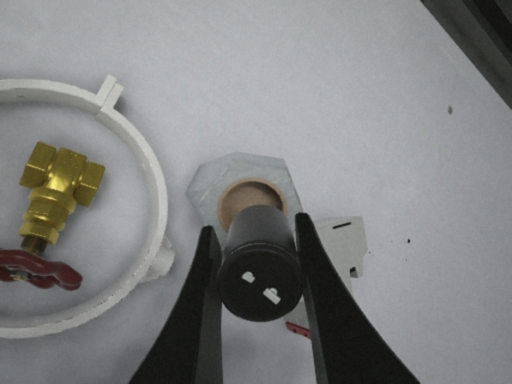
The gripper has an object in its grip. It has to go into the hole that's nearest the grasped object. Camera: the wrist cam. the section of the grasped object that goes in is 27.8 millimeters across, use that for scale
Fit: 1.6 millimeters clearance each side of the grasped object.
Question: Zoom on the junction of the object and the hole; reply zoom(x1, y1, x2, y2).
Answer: zoom(180, 130, 360, 310)
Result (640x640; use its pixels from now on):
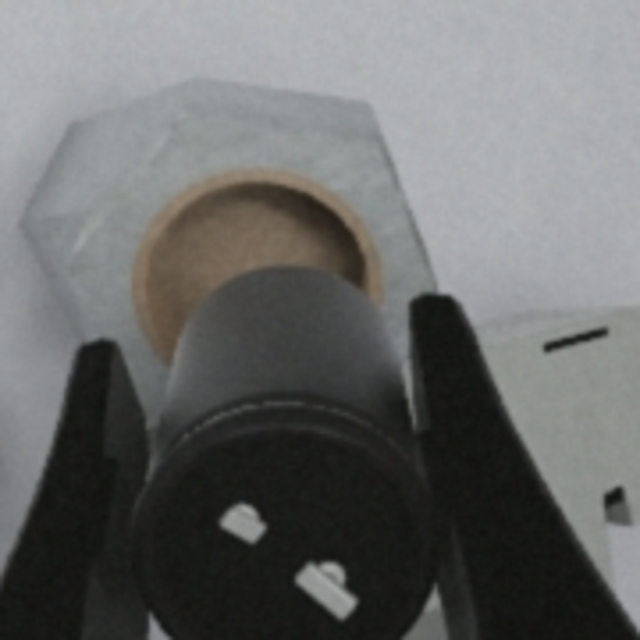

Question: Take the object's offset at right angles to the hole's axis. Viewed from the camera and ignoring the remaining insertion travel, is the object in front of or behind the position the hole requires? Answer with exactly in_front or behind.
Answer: behind

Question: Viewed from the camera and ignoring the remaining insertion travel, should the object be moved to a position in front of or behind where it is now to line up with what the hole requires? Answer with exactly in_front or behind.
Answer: in_front

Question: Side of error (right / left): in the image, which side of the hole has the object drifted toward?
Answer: Right
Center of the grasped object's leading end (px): [286, 366]
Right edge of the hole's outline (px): [369, 294]
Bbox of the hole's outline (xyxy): [145, 182, 368, 390]
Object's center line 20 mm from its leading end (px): [286, 438]
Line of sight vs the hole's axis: 20.6°
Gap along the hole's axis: 18.7 mm
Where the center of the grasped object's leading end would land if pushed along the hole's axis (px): [287, 310]
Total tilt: 0.8°
